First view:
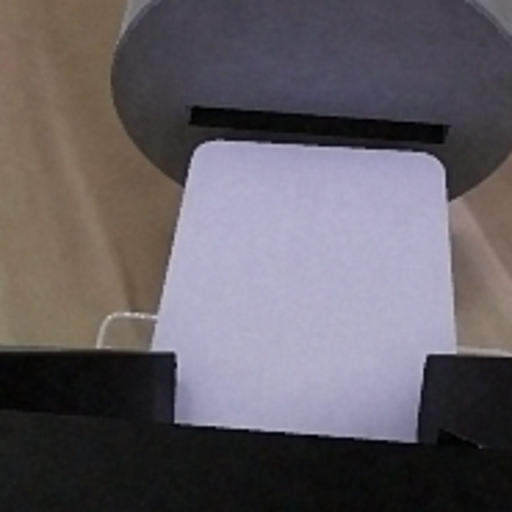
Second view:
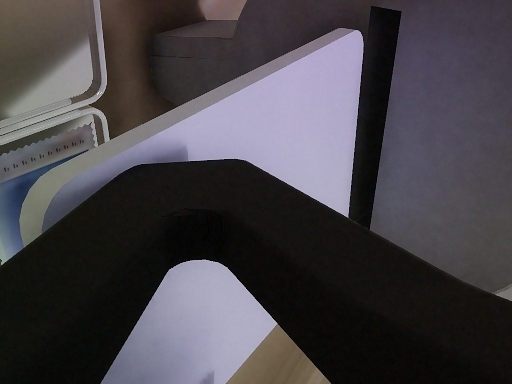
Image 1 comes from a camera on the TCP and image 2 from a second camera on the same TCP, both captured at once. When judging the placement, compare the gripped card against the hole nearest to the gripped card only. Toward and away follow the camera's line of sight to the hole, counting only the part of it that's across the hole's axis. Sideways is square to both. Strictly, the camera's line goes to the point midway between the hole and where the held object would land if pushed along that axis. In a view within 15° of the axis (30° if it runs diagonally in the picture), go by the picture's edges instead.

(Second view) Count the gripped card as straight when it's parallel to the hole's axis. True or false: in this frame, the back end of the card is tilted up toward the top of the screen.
False
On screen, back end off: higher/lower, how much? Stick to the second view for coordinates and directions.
Lower, 5°
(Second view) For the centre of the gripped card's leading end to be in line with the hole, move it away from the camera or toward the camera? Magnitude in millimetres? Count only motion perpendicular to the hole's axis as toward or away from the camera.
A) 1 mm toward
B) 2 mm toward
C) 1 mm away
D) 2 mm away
B
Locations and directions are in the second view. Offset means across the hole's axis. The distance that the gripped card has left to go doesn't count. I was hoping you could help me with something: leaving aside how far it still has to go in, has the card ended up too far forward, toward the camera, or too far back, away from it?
back
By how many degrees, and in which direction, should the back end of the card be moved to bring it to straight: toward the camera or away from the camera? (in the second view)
5°, away from the camera
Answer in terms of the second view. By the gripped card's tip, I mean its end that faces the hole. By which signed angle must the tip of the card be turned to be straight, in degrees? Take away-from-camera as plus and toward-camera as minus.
-5°
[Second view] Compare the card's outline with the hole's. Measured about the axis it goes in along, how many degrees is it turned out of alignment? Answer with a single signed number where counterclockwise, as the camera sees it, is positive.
+2 degrees
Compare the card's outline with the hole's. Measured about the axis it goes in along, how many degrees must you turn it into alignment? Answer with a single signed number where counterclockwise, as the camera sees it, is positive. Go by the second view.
-2 degrees
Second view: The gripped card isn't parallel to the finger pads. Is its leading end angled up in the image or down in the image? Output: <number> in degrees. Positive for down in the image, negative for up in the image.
0
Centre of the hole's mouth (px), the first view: (316, 125)
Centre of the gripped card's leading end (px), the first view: (318, 151)
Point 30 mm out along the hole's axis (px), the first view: (307, 250)
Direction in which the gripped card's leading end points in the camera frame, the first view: [0.08, -0.81, 0.58]
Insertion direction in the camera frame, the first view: [0.07, -0.87, 0.48]
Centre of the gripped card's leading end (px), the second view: (347, 145)
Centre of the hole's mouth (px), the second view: (369, 136)
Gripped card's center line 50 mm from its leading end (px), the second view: (205, 267)
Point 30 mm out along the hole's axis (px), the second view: (286, 190)
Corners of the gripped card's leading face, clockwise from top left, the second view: (349, 30), (364, 33), (346, 239), (333, 235)
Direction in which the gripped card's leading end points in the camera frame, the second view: [0.55, -0.43, 0.72]
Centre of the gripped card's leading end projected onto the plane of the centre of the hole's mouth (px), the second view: (359, 137)
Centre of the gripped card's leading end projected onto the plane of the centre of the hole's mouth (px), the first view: (320, 131)
